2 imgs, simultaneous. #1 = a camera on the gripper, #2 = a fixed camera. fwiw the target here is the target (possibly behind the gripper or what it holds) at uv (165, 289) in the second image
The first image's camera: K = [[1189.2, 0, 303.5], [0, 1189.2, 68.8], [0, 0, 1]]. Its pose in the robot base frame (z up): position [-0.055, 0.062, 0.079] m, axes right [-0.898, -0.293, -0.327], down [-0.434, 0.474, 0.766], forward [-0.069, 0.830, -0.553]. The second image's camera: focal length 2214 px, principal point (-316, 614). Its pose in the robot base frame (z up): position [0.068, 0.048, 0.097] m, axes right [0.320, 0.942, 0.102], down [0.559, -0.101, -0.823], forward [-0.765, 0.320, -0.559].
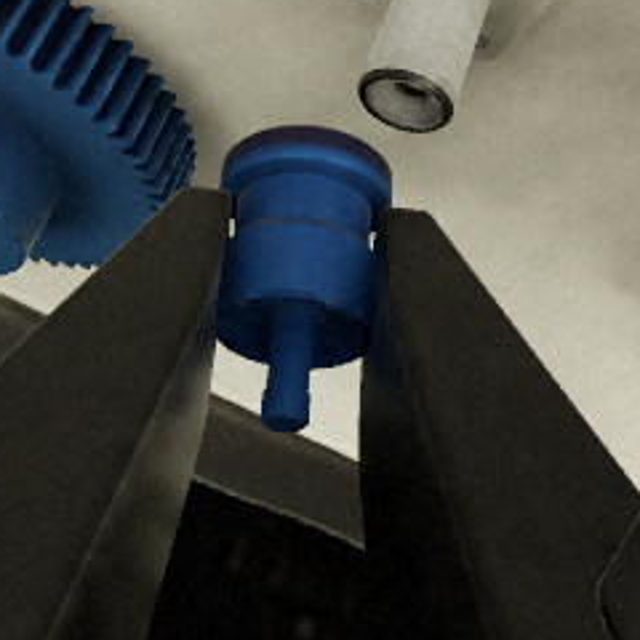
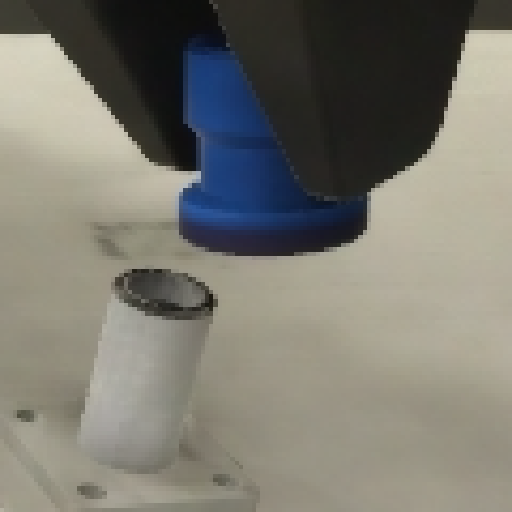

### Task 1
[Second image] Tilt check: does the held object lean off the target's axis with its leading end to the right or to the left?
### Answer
Right
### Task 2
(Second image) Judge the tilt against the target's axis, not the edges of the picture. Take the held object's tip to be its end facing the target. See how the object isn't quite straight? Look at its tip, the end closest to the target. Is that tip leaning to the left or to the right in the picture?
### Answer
Right
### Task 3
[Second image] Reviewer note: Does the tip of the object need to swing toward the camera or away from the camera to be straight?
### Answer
The tip needs to swing 6° away from the camera.
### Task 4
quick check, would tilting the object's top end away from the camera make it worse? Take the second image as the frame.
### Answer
yes
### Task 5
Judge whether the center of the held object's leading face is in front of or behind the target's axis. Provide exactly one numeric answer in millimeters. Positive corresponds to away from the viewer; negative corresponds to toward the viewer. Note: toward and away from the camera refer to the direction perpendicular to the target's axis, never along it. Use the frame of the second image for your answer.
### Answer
-1.0
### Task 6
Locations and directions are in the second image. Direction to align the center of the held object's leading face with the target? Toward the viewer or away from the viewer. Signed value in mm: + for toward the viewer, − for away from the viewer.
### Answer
-1.0
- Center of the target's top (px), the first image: (403, 105)
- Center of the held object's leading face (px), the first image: (307, 171)
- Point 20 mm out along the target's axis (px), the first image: (328, 313)
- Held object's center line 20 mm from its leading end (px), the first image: (286, 396)
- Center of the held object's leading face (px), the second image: (271, 232)
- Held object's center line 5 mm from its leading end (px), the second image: (273, 169)
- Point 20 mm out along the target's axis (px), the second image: (224, 49)
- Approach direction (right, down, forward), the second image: [-0.10, 0.82, 0.56]
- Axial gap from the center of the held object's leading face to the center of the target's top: 7.0 mm
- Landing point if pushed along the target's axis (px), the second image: (249, 313)
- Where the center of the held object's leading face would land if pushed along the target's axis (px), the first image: (333, 106)
